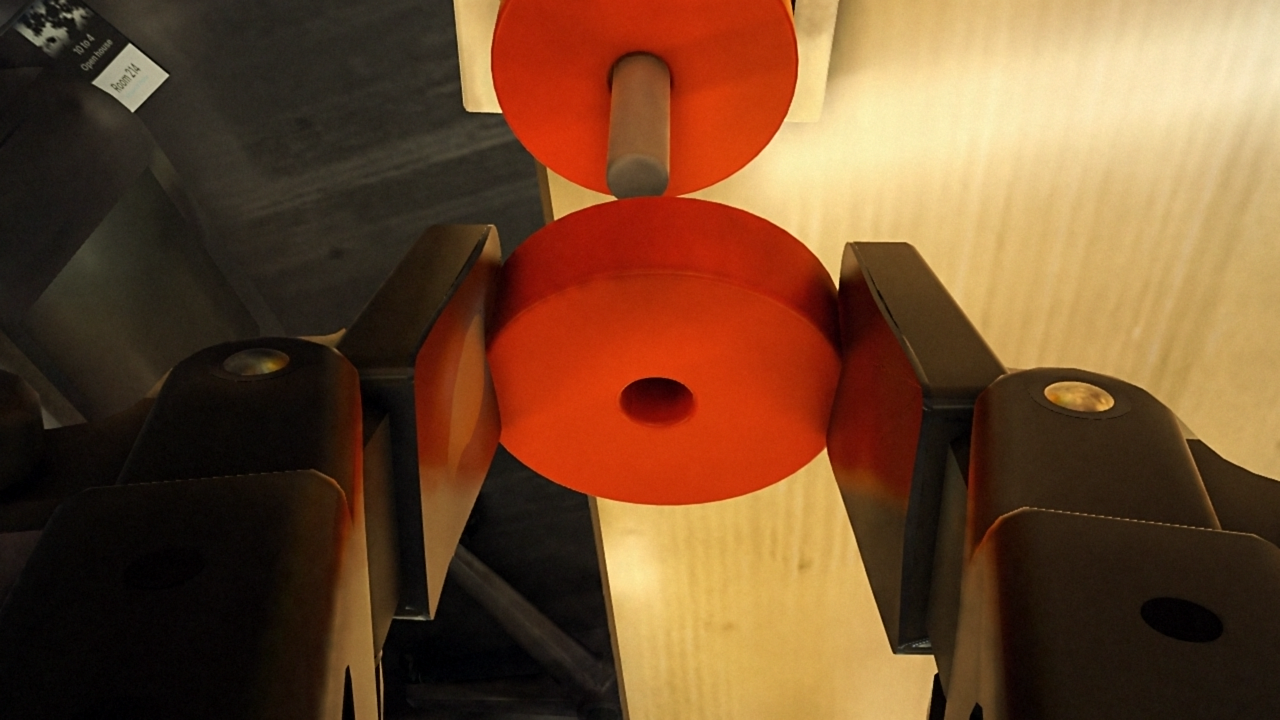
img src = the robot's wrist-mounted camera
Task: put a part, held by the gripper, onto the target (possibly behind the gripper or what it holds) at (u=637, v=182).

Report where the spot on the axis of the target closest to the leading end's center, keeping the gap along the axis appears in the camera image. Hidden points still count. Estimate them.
[634, 261]

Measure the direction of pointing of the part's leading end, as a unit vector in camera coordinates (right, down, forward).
[0.04, -0.76, 0.65]

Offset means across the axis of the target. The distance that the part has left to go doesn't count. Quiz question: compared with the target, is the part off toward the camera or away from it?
Away from it

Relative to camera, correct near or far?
Near

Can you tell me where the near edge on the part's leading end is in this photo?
[668, 192]

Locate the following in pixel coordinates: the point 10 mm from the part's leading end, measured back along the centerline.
[661, 402]

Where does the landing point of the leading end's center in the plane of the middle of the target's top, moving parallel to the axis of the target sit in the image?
[664, 246]

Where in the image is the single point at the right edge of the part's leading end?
[841, 332]

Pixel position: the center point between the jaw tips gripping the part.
[663, 328]

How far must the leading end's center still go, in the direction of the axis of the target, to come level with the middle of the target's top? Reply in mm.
13.5 mm

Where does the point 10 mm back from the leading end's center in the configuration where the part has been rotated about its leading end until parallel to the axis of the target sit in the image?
[663, 395]

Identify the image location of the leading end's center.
[664, 327]

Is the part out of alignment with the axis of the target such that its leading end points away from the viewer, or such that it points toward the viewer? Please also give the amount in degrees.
6 deg toward

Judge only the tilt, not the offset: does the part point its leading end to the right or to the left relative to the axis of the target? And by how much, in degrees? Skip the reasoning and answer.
1 deg right

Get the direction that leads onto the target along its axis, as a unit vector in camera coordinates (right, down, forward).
[0.02, -0.69, 0.72]

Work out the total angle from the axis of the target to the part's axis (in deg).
6
